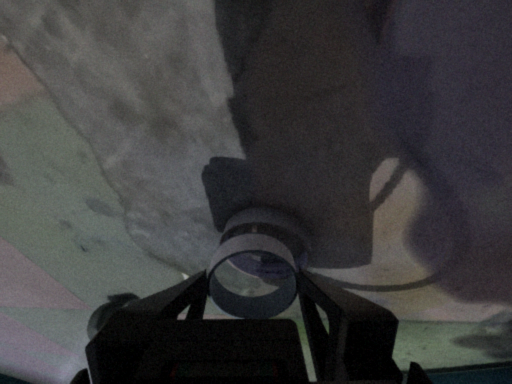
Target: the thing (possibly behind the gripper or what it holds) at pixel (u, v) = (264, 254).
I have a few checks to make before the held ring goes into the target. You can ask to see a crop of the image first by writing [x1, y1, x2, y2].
[160, 160, 350, 350]
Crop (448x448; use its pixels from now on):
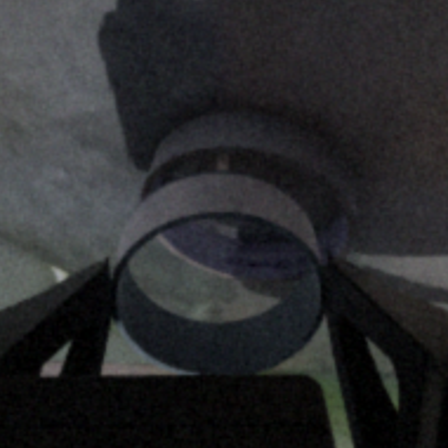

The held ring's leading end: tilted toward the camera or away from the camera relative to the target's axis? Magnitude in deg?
18° away

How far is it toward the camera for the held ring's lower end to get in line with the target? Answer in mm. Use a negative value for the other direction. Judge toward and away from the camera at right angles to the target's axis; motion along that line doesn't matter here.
-5

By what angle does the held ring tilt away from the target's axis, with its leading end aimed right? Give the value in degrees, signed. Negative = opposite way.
-9

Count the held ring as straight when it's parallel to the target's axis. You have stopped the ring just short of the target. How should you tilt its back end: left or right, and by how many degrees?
Left, 9°
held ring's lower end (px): (218, 253)
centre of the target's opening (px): (245, 223)
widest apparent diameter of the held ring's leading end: 195 px
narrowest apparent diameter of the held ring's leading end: 155 px
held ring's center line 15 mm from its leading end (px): (218, 289)
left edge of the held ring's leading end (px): (120, 243)
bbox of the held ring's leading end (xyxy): [120, 170, 315, 325]
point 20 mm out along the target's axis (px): (236, 276)
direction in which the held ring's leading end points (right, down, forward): [-0.03, -0.39, 0.92]
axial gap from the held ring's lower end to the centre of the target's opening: 17 mm
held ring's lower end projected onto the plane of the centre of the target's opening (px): (227, 210)
